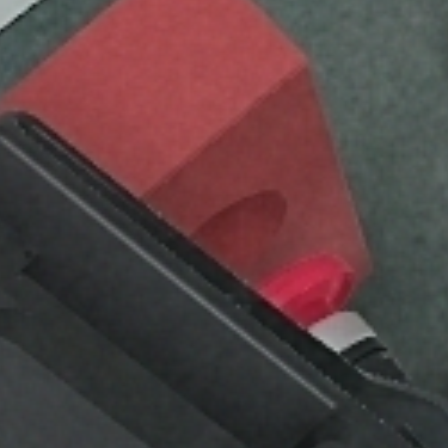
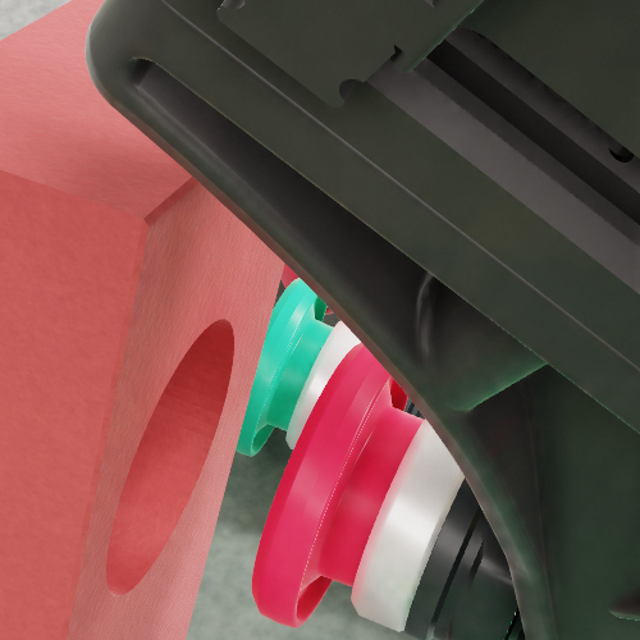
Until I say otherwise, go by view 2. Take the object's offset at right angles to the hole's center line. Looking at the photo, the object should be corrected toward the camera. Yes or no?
No

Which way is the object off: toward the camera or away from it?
Toward the camera, 3.1 mm.

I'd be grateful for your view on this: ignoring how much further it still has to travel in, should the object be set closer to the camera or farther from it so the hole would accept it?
farther

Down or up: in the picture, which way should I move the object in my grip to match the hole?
down

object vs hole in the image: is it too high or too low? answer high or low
high

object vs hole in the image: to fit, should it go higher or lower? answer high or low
low
